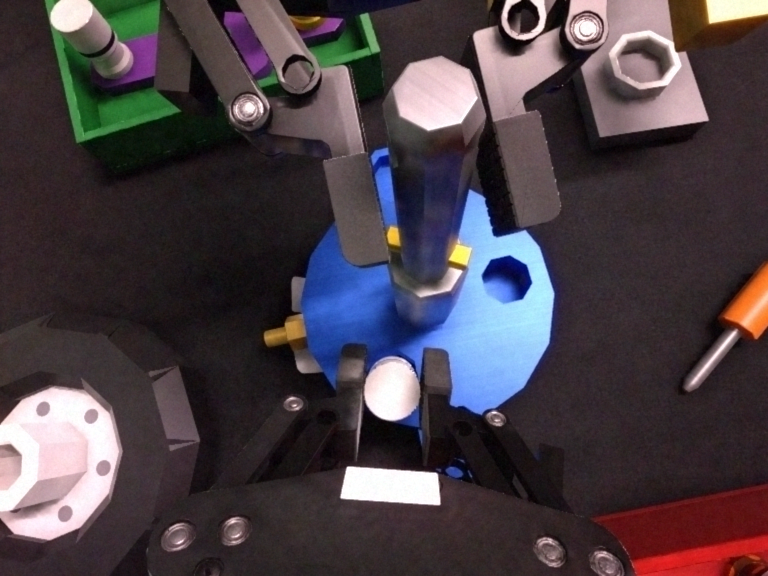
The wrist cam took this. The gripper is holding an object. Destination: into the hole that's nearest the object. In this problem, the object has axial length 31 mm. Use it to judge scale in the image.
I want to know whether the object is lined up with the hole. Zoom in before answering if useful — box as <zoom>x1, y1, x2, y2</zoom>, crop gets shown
<zoom>340, 310, 460, 430</zoom>
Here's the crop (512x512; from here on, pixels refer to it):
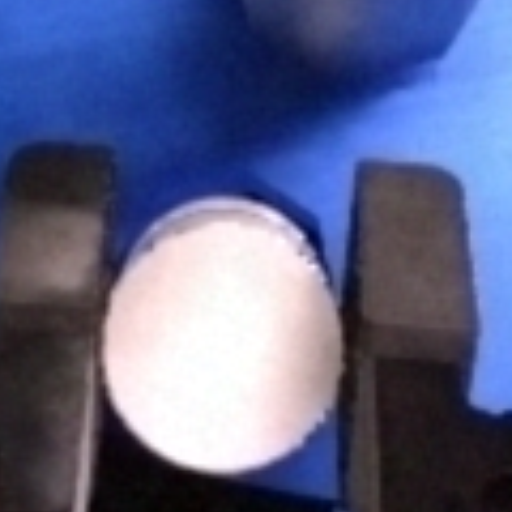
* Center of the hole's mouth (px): (226, 281)
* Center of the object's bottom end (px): (223, 299)
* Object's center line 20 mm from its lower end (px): (223, 328)
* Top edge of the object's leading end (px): (222, 196)
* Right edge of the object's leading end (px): (325, 298)
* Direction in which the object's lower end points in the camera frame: [0.02, 0.08, 1.00]
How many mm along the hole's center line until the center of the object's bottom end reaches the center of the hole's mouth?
Can't tell exactly from nearly end-on: about 0 to 7 mm. A look from the side would help.
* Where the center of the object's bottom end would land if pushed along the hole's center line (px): (224, 301)
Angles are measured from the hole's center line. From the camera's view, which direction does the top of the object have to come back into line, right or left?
Left
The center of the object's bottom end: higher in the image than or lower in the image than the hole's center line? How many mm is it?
2 mm lower
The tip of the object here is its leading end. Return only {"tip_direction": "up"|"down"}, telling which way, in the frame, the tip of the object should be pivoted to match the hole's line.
{"tip_direction": "down"}
